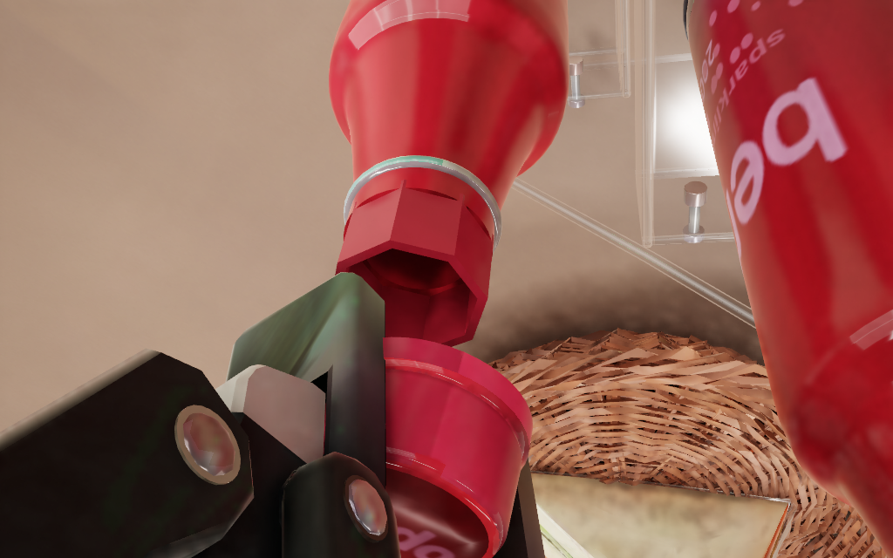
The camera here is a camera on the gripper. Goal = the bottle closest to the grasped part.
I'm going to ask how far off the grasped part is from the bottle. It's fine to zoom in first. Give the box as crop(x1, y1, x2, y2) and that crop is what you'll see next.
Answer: crop(230, 168, 620, 558)
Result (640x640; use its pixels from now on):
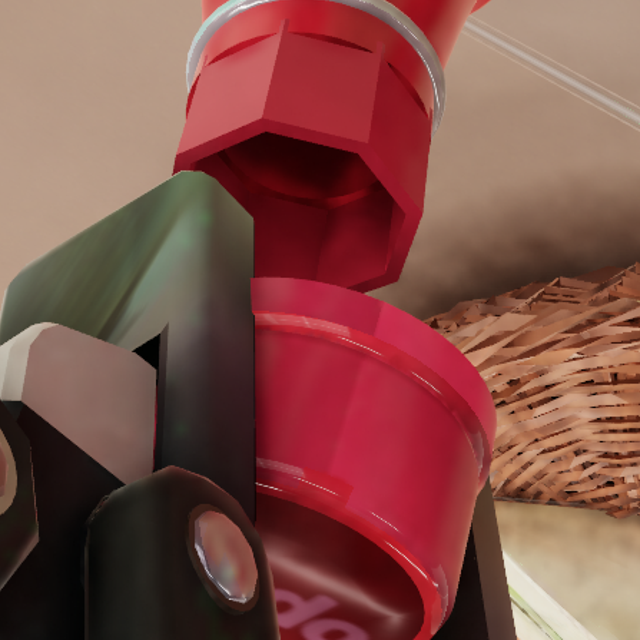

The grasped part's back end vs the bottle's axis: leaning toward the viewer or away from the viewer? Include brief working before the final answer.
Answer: If it were straight, the grasped part would be seen about 52° from end-on
It's seen about 56° from end-on
Its back end leans 56 - 52 = 4° away from the viewer, so its leading end points toward the viewer
Answer: Away

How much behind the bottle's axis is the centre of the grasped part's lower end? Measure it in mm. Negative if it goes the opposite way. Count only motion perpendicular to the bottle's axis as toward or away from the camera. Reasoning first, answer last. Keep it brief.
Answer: Leading end at (324, 394), bottle at (290, 220)
Gap along the axis ≈ 16.4 mm
Pushed straight on, it lands at (345, 254)
Its miss has a component of 23.7 px away from the viewer
Scale that way ≈ 7.64 px/mm
Offset = 23.7 / 7.64 = 3.1 mm
Answer: 3.1

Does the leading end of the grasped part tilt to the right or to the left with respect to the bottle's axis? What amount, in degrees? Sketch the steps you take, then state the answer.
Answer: Leading end at (324, 394)
10 mm back along its center line: (291, 496)
If it were straight, that would be at (309, 495)
The difference has a component of 17.3 px to the left
At about 12.76 px/mm, that's 17.3 / 12.76 = 1.4 mm
Its back end leans asin(1.4 / 10) = 8° that way, so its leading end points to the right
Answer: Right, 8°

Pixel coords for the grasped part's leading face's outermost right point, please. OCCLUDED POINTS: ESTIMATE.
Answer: (493, 443)

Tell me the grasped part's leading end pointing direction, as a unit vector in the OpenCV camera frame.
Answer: [0.25, -0.70, 0.68]
